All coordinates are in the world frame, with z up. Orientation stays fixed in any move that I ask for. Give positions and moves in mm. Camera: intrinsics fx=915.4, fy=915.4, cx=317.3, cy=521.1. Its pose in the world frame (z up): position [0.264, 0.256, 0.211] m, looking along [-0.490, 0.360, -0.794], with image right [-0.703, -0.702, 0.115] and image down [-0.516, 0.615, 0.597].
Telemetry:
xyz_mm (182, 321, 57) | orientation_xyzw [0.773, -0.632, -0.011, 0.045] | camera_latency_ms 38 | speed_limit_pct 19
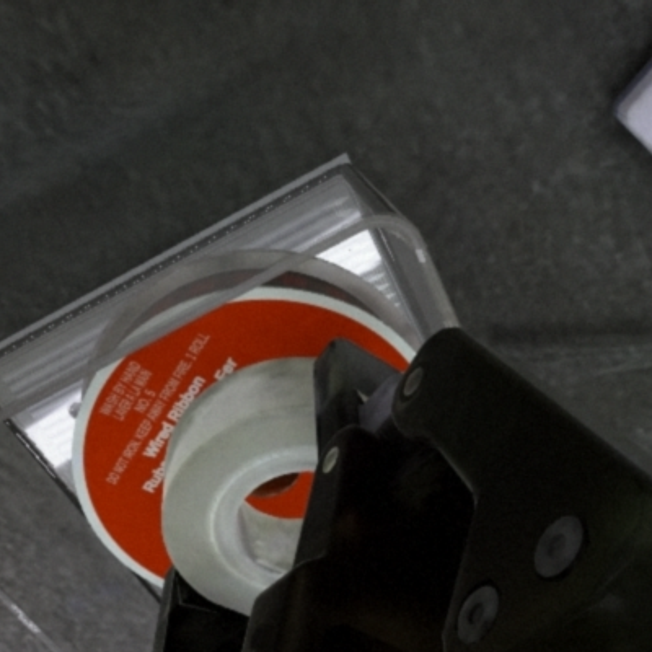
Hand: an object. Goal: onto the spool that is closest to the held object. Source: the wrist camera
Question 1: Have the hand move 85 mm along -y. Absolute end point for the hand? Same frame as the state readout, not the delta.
(182, 236, 57)
